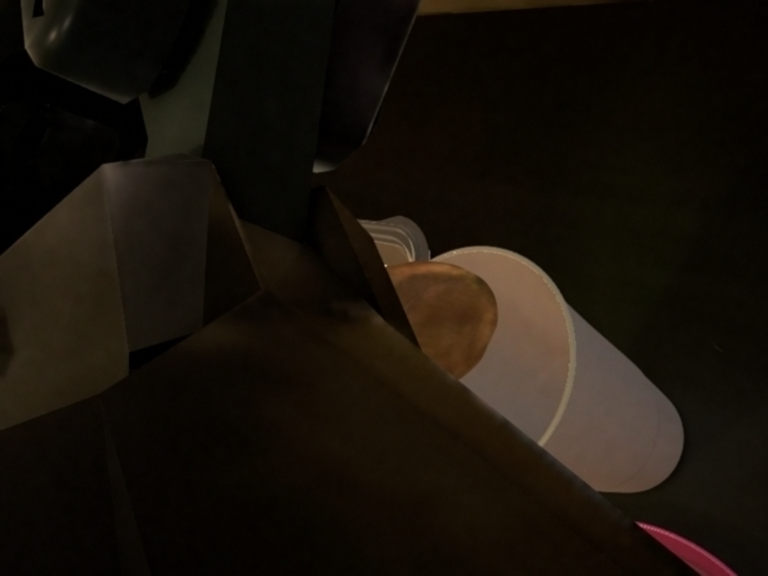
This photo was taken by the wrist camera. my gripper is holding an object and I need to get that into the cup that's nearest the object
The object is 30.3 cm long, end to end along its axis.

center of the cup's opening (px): [458, 362]
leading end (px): [484, 339]
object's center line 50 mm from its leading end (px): [416, 329]
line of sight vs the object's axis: 27°
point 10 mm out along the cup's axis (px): [444, 356]
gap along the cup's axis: 8.0 mm
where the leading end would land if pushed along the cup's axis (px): [495, 344]
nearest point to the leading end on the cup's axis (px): [447, 357]

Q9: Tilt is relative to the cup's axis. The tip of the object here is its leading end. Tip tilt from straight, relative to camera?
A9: 9° away from the camera.

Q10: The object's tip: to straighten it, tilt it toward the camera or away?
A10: Toward, by 9°.

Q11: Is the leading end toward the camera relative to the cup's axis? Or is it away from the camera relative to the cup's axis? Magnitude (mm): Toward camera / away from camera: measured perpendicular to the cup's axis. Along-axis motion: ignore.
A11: toward, 12.3 mm

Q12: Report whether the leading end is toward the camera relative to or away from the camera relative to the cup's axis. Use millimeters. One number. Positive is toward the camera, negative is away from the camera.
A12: 12.3
